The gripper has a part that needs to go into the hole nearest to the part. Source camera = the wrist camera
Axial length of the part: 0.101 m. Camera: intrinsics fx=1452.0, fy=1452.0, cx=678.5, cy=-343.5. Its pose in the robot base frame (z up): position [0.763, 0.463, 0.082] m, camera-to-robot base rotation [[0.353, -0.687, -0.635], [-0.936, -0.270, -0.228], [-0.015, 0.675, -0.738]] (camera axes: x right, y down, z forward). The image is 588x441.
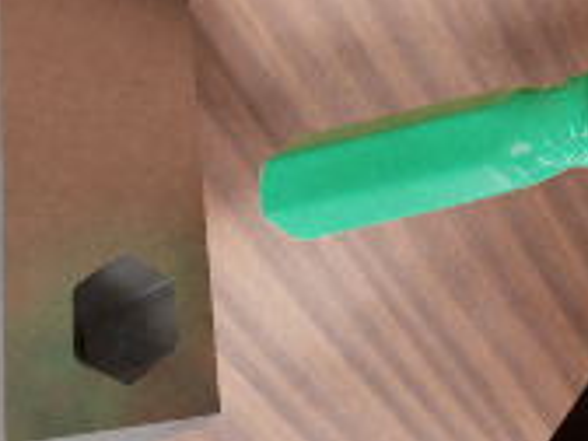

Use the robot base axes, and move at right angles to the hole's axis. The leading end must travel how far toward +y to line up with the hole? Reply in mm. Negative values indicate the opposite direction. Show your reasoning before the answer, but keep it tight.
Move toward the bottom of the picture ≈ 4.6 mm, along [-0.31, -0.60, 0.74]
Move further from the camera ≈ -15.2 mm, along [-0.34, -0.66, -0.67]
y: 4.6 × -0.6 + -15.2 × -0.66 = 7.3 mm
So: 7.3

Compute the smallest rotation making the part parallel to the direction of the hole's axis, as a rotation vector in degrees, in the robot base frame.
[3, 7, 5]

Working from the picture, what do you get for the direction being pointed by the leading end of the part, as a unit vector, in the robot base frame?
[-0.84, 0.53, -0.13]

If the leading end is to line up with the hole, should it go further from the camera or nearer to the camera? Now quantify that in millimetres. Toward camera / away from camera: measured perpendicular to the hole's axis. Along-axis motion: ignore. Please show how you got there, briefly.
Leading end at (284, 191), hole at (125, 318)
Gap along the axis ≈ 14.0 mm
Pushed straight in, it lands at (215, 227)
Its miss has a component of 116.2 px further from the camera
Scale that way ≈ 7.64 px/mm
Offset = 116.2 / 7.64 = 15.2 mm
So: Nearer, 15.2 mm

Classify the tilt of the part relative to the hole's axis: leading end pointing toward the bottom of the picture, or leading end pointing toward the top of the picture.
Up

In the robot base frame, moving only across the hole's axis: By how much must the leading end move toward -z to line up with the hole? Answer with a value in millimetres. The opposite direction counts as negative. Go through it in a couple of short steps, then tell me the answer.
Move toward the bottom of the picture ≈ 4.6 mm, along [-0.31, -0.60, 0.74]
Move further from the camera ≈ -15.2 mm, along [-0.34, -0.66, -0.67]
z: 4.6 × 0.74 + -15.2 × -0.67 = 13.6 mm
So: -13.6

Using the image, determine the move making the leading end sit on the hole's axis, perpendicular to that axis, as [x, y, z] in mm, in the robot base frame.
[3.7, 7.2, 13.7]

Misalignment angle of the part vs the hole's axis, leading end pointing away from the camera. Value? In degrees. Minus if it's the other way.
1

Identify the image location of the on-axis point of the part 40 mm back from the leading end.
(532, 133)

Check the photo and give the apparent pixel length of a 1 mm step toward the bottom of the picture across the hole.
9.1

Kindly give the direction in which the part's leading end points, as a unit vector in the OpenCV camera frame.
[-0.79, 0.34, 0.51]

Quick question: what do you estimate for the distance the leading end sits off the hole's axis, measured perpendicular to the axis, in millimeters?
15.9 mm
